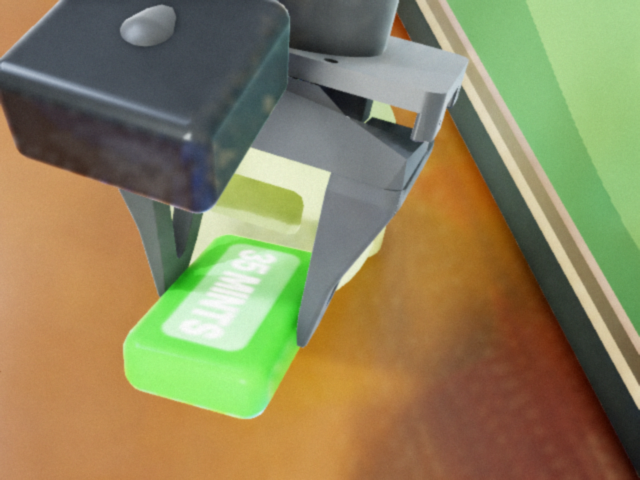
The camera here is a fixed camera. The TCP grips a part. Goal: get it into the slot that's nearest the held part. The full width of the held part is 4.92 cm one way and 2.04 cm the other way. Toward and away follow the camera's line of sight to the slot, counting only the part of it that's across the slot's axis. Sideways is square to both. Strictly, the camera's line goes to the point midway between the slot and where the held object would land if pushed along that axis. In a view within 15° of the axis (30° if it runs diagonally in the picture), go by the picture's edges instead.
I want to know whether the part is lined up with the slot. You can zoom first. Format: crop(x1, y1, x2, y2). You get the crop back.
crop(30, 100, 410, 480)
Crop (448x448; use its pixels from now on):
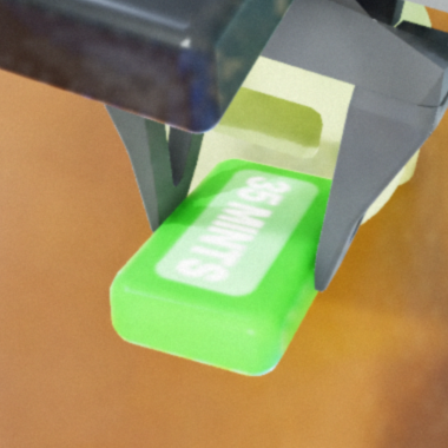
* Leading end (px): [289, 189]
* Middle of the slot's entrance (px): [252, 117]
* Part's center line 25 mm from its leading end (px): [262, 228]
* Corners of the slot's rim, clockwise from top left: [188, 70], [325, 111], [315, 162], [184, 122]
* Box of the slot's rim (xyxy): [184, 70, 325, 162]
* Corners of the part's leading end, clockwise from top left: [231, 154], [352, 180], [348, 225], [230, 197]
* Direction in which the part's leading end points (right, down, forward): [0.30, -0.46, 0.84]
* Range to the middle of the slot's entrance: 31.7 cm
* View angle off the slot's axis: 37°
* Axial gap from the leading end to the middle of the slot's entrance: 24 mm
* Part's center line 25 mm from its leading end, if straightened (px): [265, 234]
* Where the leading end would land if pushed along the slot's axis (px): [310, 152]

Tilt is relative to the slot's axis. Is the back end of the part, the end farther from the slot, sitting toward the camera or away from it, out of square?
Toward the camera

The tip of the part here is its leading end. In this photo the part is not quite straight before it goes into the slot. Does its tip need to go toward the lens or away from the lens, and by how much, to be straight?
Toward the lens, 3°

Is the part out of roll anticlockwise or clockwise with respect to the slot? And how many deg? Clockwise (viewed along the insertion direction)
Anticlockwise, 7°

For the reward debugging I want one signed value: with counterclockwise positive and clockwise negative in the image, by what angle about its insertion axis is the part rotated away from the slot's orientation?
7°

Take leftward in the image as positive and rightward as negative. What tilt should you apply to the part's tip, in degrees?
4°

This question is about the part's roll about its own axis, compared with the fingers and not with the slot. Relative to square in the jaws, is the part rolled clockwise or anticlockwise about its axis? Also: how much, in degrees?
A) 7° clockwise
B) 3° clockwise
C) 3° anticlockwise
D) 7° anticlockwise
D

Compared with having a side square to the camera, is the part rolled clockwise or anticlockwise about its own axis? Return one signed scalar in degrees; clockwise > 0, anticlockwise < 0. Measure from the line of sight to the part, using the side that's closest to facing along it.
-28
